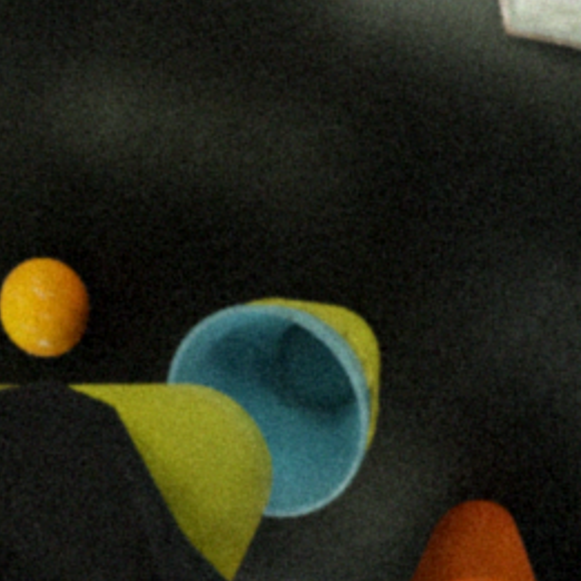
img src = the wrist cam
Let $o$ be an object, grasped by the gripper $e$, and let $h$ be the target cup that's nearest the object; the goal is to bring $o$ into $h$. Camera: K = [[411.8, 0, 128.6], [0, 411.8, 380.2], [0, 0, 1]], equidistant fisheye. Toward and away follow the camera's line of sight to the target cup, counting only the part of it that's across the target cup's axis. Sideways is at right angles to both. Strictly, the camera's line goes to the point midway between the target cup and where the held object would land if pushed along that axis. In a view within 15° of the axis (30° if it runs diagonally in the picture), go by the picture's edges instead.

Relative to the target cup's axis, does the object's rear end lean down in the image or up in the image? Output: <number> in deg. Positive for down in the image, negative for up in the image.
-2

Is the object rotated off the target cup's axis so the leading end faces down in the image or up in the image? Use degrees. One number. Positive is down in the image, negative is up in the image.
2

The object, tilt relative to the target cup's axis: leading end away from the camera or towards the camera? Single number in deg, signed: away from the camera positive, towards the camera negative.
9

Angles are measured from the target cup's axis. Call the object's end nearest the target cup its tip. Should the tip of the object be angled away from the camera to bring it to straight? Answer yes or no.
no

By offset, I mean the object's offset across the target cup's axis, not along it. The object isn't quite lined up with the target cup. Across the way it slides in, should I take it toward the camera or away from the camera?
toward
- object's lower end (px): (193,466)
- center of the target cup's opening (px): (256,419)
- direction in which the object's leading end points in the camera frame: [0.60, -0.14, 0.79]
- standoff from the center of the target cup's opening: 0.0228 m
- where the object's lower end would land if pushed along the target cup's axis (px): (228,440)
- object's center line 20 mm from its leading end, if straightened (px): (155,494)
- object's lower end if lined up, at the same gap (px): (224,445)
